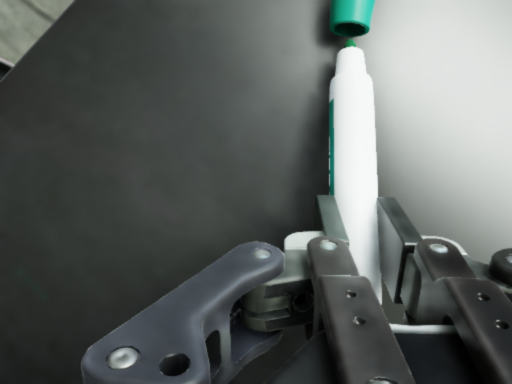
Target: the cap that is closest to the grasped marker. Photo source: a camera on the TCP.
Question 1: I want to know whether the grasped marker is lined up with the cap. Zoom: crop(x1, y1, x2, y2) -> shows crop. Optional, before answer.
crop(290, 0, 440, 150)
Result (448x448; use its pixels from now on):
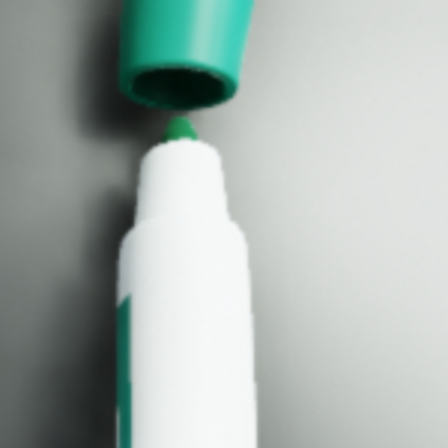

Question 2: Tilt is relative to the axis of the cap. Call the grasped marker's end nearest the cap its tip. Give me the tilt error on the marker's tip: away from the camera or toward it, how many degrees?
Away from the camera, 17°

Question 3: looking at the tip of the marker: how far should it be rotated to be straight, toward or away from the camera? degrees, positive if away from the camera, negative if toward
-17°

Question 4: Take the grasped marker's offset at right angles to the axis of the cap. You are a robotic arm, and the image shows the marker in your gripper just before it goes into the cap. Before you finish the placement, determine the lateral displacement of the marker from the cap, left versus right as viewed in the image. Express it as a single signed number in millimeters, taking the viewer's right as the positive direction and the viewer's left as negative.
+0.9 mm

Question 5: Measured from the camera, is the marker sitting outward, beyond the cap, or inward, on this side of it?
Outward

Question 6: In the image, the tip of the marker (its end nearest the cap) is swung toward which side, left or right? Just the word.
left

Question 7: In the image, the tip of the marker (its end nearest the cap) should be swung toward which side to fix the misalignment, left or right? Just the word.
right

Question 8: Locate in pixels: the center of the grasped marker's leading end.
x=179, y=122

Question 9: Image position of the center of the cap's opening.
x=177, y=88

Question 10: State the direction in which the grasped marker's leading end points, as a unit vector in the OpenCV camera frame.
[0.05, -0.94, 0.34]

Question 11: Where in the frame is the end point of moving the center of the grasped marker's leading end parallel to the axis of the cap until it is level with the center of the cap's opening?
x=181, y=103

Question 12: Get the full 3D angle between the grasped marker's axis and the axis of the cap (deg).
18°
